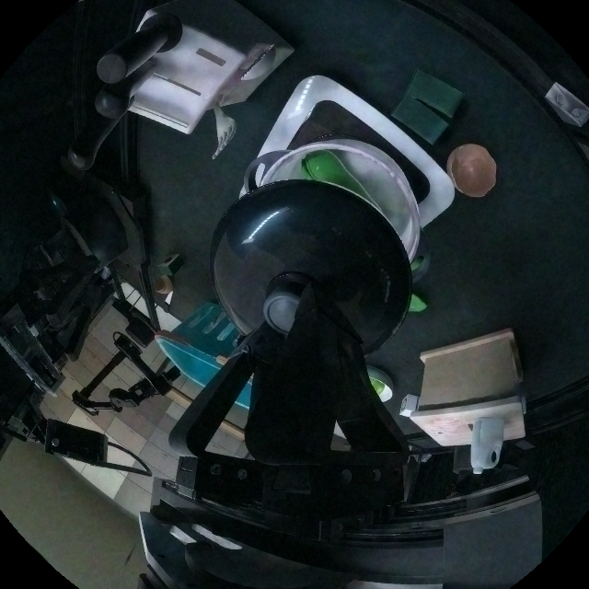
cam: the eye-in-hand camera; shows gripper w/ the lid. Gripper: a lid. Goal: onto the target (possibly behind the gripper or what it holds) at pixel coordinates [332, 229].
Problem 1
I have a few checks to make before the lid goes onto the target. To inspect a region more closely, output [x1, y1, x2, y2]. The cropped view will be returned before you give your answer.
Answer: [160, 100, 480, 420]
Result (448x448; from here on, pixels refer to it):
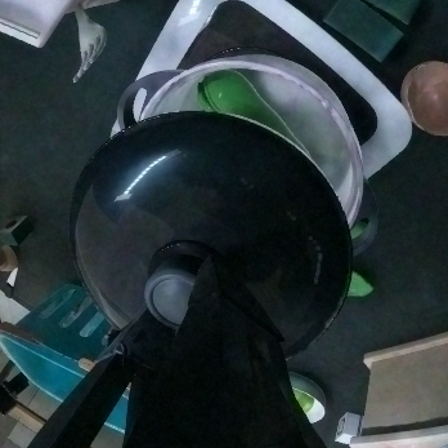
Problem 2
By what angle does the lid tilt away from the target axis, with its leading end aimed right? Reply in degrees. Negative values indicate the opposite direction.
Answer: -1
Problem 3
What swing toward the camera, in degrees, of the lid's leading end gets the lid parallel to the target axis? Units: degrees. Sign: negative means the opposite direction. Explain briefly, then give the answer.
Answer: Leading end at (201, 259)
30 mm back along its center line: (178, 304)
If it were straight, that would be at (170, 316)
The difference has a component of 11.8 px toward the camera
At about 1.57 px/mm, that's 11.8 / 1.57 = 7.5 mm
Its back end leans asin(7.5 / 30) = 14° that way, so its leading end points away from the camera
So: 14
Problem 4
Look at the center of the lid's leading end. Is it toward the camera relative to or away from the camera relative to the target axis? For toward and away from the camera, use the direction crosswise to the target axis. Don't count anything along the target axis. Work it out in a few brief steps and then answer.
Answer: Leading end at (201, 259), target at (240, 181)
Gap along the axis ≈ 47.9 mm
Pushed straight on, it lands at (236, 195)
Its miss has a component of 15.2 px away from the camera
Scale that way ≈ 1.66 px/mm
Offset = 15.2 / 1.66 = 9.2 mm
So: Away
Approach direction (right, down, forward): [0.38, -0.68, 0.63]
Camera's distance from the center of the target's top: 17.0 cm
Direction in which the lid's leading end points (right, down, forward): [0.29, -0.52, 0.80]
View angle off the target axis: 34°
